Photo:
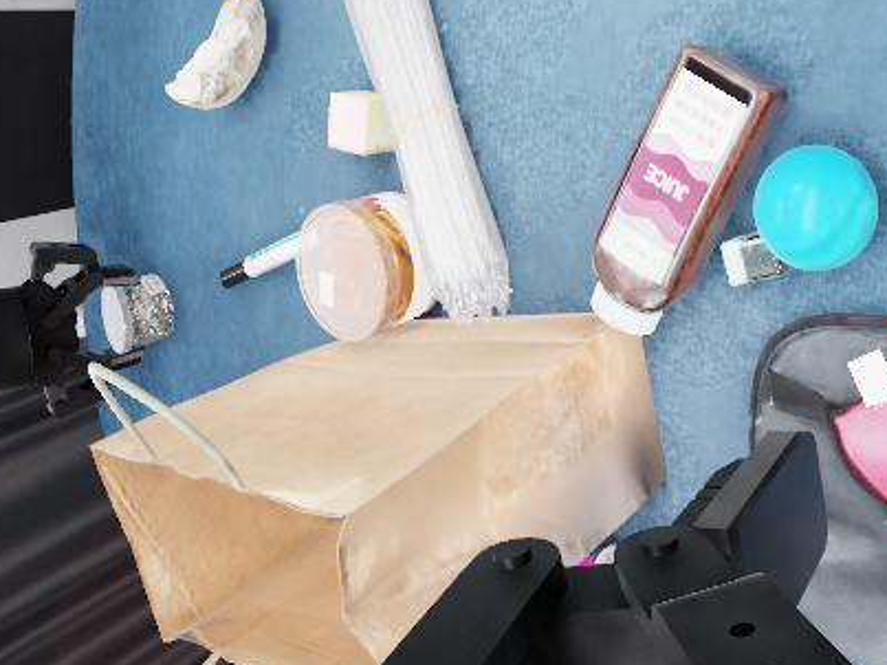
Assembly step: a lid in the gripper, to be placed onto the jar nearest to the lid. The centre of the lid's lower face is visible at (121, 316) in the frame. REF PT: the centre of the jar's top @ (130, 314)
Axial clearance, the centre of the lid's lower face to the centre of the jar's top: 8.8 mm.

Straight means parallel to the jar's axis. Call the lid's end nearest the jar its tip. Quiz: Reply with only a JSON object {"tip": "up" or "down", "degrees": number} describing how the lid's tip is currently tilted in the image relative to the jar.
{"tip": "down", "degrees": 5}

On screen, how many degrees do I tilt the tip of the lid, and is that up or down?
5°, up

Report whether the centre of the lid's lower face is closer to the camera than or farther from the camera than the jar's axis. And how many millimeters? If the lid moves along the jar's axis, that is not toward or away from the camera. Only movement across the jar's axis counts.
Hard to tell from this view: somewhere between 4.0 mm closer and 14.0 mm farther. I'd look again from closer, or from another side.

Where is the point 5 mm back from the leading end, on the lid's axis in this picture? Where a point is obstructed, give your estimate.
(116, 317)

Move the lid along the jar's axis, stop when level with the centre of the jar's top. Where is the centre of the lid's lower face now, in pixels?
(128, 314)

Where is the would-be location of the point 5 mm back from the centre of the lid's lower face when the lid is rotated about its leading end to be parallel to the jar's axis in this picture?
(116, 318)
